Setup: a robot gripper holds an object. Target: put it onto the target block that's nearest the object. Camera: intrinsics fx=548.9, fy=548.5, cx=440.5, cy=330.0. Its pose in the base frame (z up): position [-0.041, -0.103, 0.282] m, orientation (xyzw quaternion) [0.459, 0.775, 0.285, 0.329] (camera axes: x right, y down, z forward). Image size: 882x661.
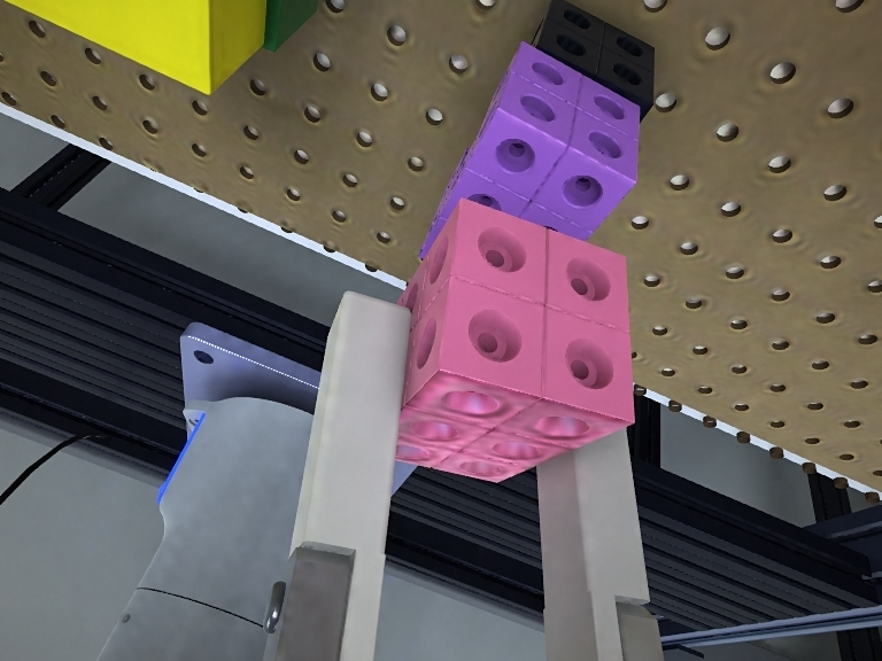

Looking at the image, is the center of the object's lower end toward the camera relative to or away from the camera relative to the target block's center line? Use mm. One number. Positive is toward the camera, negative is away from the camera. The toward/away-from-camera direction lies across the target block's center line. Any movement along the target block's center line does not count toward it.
-0.5

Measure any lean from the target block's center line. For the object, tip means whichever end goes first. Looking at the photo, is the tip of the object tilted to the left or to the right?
To the left.

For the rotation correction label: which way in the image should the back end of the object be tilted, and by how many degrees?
Left, 8°

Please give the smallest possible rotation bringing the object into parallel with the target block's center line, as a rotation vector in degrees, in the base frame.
[11, -7, 0]

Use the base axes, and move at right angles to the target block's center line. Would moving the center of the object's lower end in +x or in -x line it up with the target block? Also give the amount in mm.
-x, 0.9 mm

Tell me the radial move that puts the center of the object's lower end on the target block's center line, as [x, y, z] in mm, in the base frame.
[-0.9, 1.5, 0.0]

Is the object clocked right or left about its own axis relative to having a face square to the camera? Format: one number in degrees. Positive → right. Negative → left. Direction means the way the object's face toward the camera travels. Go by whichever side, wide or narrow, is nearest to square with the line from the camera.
22

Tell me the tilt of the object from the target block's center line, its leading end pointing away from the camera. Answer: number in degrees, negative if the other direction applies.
-10

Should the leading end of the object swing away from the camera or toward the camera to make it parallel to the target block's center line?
away

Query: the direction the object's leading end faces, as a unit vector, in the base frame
[-0.12, -0.19, -0.98]

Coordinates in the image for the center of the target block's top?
x=513, y=224

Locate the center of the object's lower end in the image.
x=488, y=293

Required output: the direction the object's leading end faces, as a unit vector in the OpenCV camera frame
[0.12, -0.87, 0.49]

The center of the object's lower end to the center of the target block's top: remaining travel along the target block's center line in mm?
28.8 mm

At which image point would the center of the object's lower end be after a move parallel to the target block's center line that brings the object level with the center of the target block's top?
x=507, y=224
